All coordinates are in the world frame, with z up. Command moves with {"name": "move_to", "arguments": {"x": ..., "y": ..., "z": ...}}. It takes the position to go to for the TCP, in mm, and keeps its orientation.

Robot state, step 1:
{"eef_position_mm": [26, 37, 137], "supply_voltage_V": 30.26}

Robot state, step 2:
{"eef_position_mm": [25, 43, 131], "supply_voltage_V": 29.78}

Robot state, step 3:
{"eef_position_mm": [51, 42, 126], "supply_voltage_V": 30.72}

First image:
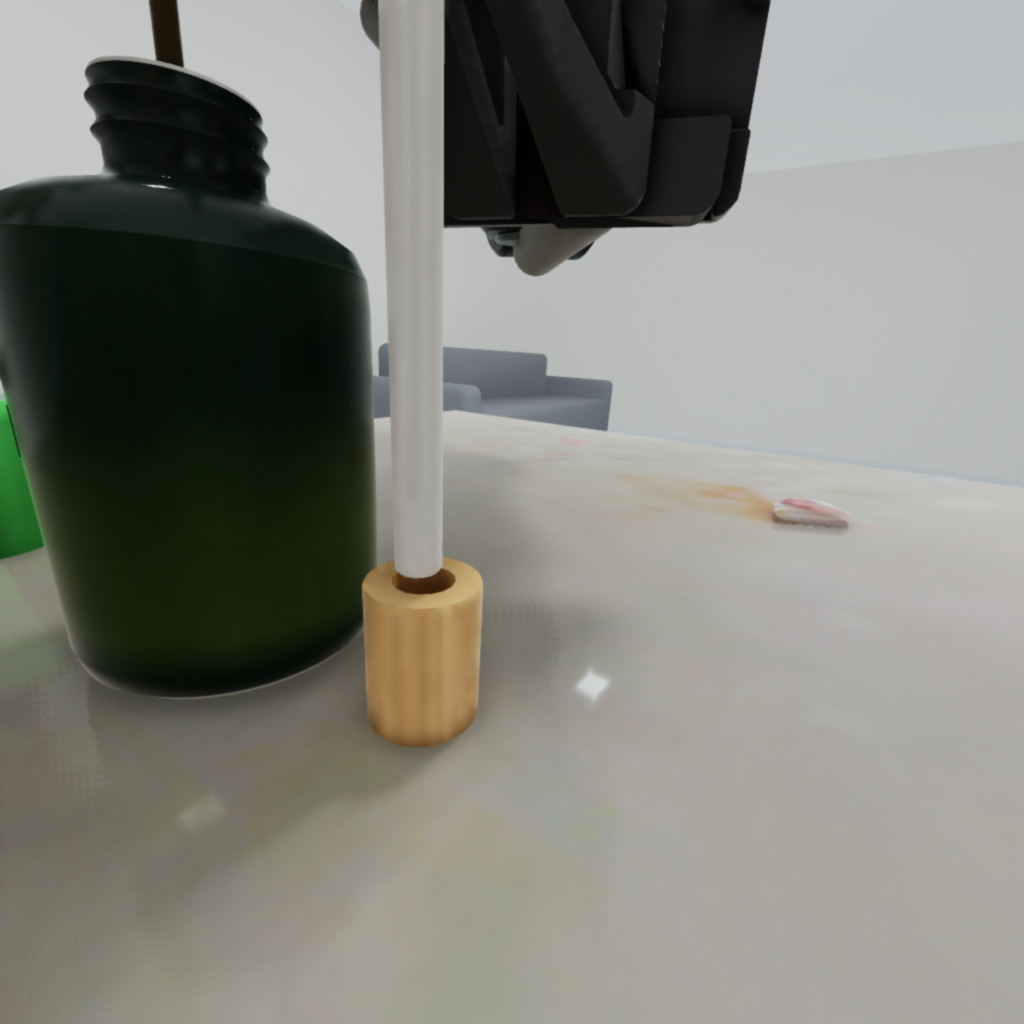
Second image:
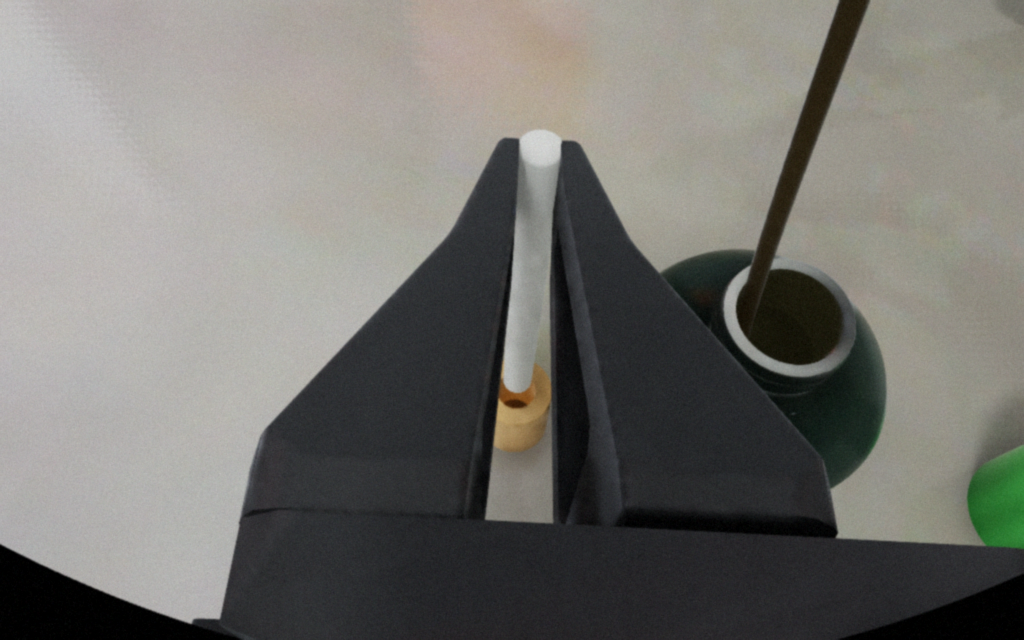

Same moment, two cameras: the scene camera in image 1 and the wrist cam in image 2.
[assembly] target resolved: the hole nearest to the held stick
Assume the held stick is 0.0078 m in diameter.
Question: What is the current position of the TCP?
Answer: [51, 42, 126]

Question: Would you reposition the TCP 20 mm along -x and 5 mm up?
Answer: {"name": "move_to", "arguments": {"x": 31, "y": 42, "z": 131}}
